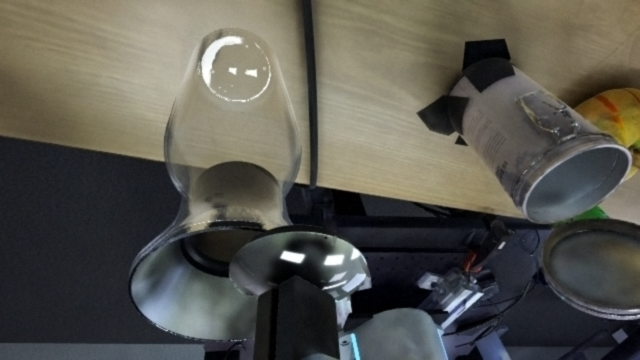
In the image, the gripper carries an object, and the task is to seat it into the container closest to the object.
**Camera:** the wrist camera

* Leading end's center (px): (298, 258)
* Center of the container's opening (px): (232, 293)
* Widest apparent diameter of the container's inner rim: 191 px
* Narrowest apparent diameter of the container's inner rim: 111 px
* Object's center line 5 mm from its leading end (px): (298, 269)
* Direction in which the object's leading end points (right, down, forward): [-0.04, -0.68, 0.73]
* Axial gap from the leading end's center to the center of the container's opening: 5.4 mm
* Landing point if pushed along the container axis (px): (297, 248)
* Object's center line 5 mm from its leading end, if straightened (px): (300, 269)
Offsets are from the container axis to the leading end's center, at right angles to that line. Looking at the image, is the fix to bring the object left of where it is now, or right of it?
The fix is to bring it left.
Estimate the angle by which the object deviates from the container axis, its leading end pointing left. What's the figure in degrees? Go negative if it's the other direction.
-6.5
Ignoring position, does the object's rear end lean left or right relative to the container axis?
Left
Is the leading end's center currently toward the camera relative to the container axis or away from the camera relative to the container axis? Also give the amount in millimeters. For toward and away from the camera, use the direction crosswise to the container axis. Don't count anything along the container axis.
Toward, 26.0 mm
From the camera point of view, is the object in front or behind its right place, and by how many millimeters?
In front, 26.0 mm
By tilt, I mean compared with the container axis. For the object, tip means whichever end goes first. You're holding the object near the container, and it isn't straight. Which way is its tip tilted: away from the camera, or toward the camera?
toward
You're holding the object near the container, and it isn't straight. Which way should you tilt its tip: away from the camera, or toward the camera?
away
